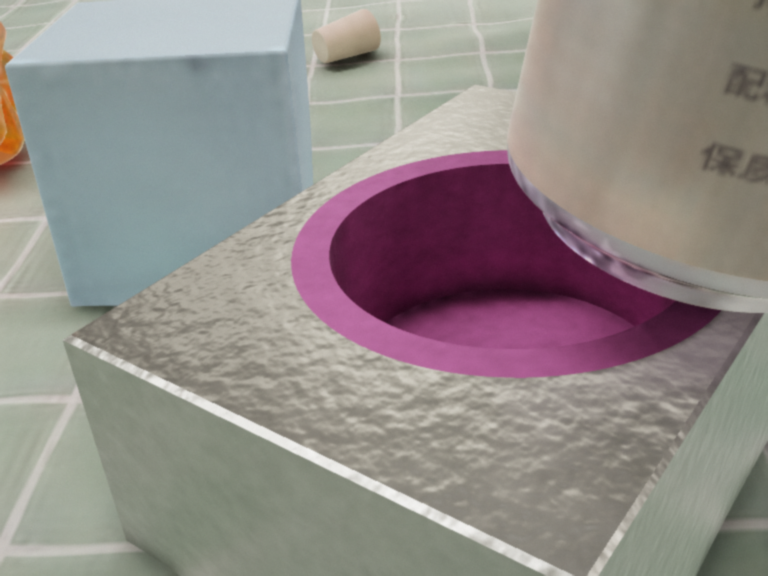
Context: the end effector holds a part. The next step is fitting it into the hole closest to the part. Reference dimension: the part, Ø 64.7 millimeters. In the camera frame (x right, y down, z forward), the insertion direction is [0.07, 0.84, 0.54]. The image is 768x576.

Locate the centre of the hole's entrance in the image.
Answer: (508, 241)
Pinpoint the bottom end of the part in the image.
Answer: (683, 228)
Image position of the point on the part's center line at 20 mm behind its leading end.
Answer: (723, 118)
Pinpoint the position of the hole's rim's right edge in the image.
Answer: (697, 251)
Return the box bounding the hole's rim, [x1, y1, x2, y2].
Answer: [329, 163, 696, 349]
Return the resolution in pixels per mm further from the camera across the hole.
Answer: 2.7
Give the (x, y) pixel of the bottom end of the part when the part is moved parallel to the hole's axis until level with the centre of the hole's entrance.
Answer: (678, 270)
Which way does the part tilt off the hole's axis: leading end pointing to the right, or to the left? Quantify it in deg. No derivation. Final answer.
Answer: Left, 11 deg
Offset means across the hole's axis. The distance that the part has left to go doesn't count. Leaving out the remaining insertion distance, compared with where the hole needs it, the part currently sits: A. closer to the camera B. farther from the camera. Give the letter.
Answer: A
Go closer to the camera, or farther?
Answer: Farther.
